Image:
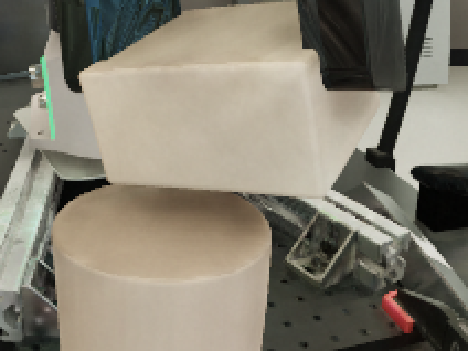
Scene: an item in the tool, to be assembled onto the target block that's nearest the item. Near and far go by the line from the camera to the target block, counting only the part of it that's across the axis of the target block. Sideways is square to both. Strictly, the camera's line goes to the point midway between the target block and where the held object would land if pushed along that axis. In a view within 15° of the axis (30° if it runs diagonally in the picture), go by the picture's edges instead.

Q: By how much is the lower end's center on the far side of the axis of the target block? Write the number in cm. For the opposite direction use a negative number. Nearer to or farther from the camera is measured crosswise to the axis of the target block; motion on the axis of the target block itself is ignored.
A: 0.80
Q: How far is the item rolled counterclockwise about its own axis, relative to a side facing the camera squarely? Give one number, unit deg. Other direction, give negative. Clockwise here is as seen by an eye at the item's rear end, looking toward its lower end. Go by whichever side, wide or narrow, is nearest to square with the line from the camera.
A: -25.1
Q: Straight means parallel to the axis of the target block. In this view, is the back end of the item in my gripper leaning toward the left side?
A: Yes
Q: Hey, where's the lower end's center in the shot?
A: [253, 143]
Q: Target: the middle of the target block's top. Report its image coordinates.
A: [161, 221]
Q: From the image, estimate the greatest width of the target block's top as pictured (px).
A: 221
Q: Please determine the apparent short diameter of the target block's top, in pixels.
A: 102
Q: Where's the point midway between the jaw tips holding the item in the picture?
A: [238, 90]
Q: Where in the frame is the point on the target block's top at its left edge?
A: [52, 217]
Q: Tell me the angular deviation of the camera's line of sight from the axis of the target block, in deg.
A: 64.2
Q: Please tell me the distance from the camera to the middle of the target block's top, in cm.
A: 9.4 cm
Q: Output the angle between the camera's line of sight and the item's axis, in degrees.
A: 69.2
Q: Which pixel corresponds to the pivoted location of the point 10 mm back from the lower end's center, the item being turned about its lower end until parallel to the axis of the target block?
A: [252, 67]
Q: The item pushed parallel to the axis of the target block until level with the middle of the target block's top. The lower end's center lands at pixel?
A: [251, 199]
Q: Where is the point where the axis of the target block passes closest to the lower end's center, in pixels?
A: [160, 162]
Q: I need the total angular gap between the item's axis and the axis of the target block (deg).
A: 10.4
